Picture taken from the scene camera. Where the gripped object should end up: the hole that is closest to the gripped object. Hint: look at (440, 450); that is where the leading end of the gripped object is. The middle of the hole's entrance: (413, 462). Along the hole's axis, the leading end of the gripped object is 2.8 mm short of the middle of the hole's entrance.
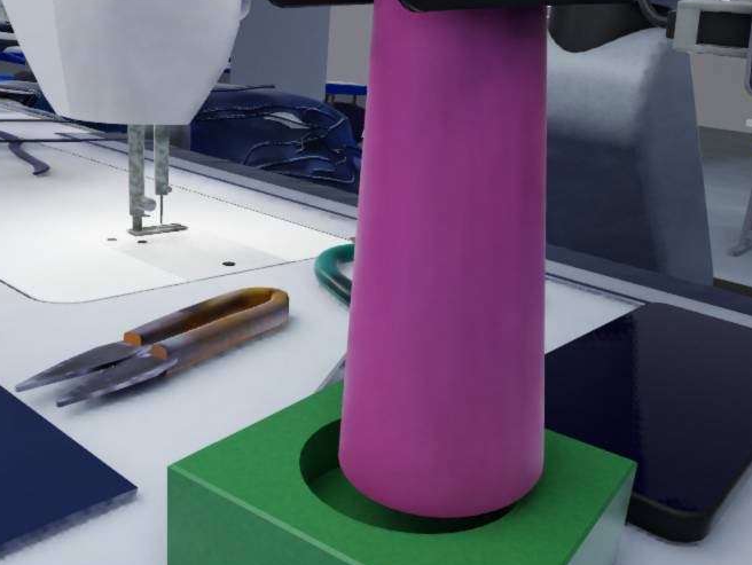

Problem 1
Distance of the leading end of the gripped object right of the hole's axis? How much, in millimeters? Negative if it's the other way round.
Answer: 5.0
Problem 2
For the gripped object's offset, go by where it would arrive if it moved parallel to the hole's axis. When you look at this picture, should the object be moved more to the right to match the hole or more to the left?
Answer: left
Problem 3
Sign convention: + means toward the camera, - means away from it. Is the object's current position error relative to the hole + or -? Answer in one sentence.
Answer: The error is -.
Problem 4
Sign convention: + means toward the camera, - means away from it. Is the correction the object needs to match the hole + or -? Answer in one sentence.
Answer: The correction is +.
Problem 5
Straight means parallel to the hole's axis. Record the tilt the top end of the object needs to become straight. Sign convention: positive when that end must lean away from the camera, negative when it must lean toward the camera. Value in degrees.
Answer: 4°
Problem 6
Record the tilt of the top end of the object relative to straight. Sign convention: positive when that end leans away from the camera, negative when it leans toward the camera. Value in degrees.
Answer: -4°
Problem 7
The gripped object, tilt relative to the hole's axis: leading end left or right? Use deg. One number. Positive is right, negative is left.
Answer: 4
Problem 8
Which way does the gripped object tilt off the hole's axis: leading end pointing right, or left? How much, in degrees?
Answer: right, 4°
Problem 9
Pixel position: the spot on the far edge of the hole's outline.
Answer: (421, 411)
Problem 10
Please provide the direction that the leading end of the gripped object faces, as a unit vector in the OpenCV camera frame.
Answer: [-0.03, 0.93, 0.36]
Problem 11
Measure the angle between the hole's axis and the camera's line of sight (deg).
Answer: 59°
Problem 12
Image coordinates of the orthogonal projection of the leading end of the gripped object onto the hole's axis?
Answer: (415, 449)
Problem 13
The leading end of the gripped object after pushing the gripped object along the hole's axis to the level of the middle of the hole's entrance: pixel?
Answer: (439, 463)
